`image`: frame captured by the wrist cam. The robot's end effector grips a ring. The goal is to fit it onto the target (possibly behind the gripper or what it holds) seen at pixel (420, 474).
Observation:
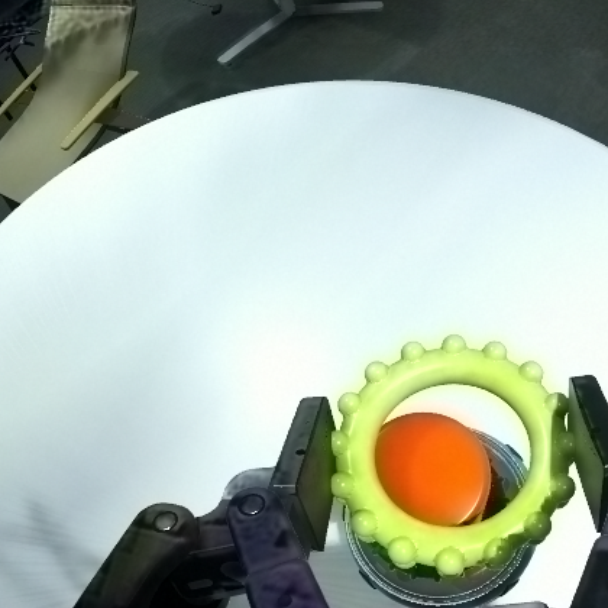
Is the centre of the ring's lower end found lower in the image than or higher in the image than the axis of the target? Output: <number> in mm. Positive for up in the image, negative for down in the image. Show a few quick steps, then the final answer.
Bottom at [453, 460], target at [420, 474]
Gap along the axis ≈ 5.6 mm
Pushed straight on, it lands at [453, 464]
Its miss has a component of 9.8 px up in the image
Scale that way ≈ 3.35 px/mm
Offset = 9.8 / 3.35 = 2.9 mm
Final answer: +2.9
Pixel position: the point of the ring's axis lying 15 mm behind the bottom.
[451, 443]
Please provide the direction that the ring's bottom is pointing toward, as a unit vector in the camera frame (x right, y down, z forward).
[0.08, 0.60, 0.80]
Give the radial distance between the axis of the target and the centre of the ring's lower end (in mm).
10.0 mm
